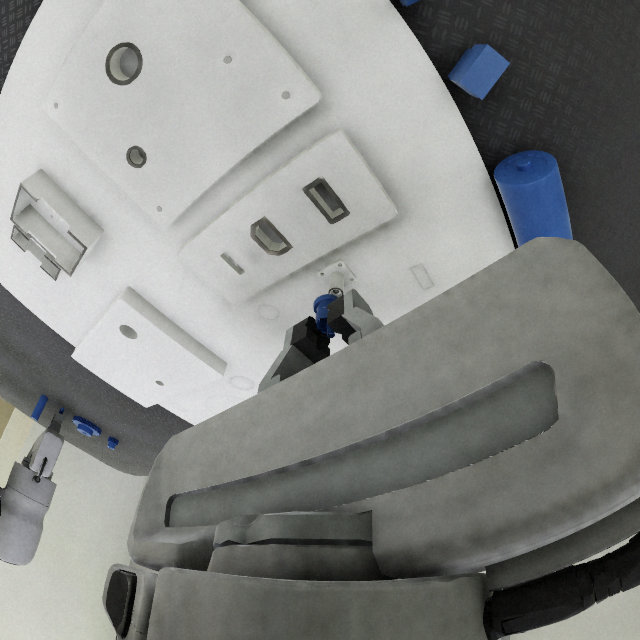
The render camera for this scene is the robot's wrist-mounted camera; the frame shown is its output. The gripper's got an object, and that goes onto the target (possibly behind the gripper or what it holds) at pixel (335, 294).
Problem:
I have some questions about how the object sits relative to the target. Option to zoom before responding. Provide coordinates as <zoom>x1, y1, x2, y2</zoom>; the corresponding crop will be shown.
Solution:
<zoom>280, 260, 380, 360</zoom>
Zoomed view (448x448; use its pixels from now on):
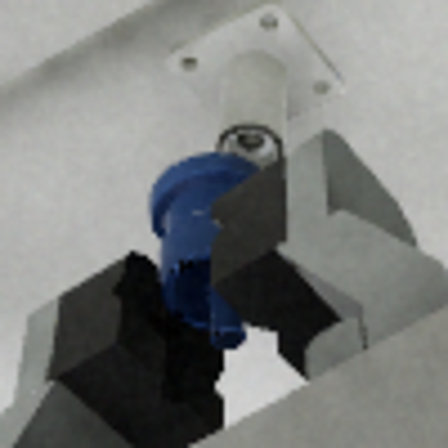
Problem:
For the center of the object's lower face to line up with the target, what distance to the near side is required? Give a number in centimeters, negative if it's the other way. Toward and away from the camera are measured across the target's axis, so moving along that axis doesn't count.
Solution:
-0.21
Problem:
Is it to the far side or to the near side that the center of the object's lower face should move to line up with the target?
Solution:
Far side
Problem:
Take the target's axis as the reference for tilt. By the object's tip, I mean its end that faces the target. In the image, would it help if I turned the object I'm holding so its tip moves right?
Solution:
Yes
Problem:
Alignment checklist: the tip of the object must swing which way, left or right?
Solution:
right
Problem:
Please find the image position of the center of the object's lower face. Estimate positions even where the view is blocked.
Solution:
(210, 196)
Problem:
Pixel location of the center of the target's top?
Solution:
(250, 152)
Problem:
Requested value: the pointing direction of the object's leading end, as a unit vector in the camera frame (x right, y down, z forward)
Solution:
[-0.07, -0.72, 0.69]
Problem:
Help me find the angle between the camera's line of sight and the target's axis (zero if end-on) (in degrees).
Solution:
42 deg
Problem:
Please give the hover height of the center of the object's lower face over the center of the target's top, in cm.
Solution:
1.07 cm
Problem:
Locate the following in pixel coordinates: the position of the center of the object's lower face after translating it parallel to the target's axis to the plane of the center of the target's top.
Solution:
(216, 136)
